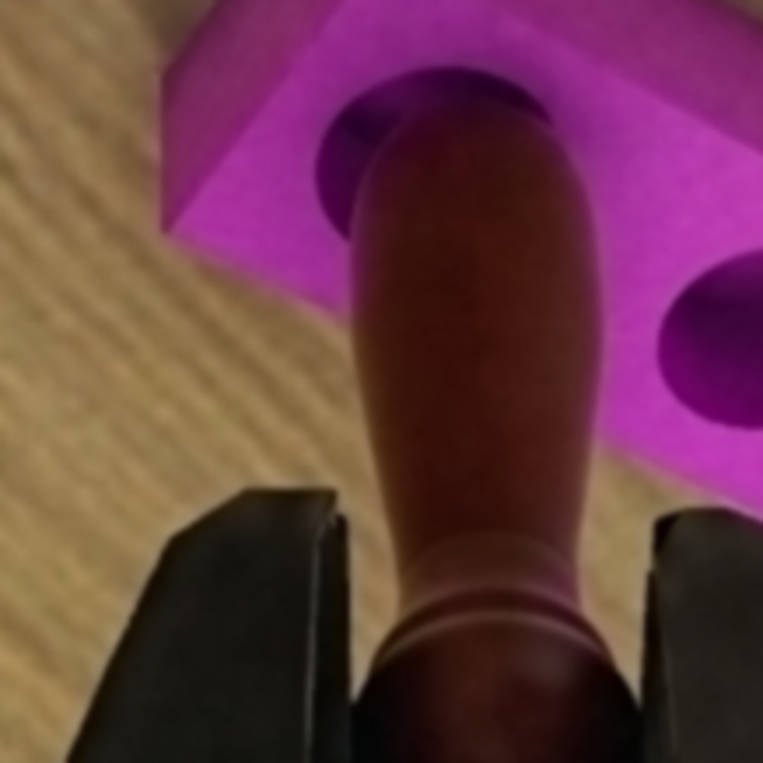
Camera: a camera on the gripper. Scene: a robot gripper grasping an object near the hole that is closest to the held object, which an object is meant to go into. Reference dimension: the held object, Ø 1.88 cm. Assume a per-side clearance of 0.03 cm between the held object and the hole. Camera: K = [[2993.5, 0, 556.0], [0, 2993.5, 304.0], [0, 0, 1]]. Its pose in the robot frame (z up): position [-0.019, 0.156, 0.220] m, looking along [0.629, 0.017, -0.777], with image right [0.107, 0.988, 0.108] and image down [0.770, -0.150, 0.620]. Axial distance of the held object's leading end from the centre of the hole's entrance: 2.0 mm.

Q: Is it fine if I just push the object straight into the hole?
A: No. Tilt the object's back end 3° to the right and 4° away from the viewer, pivoting on its leading end. Shift the object 0.0022 m to the left. Then guide it straight in.
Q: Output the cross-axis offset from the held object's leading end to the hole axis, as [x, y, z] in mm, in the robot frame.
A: [-0.3, -2.2, 0.0]
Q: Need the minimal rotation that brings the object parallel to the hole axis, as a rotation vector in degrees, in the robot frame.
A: [-3, 4, 0]
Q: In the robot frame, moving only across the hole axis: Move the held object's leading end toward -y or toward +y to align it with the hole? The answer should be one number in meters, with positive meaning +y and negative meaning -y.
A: -0.0022
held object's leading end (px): (472, 186)
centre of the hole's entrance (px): (440, 171)
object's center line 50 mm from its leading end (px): (489, 611)
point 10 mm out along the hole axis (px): (451, 249)
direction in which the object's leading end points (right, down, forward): [-0.05, -0.57, 0.82]
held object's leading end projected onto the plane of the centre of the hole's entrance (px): (469, 170)
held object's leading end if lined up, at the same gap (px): (442, 187)
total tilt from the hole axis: 5°
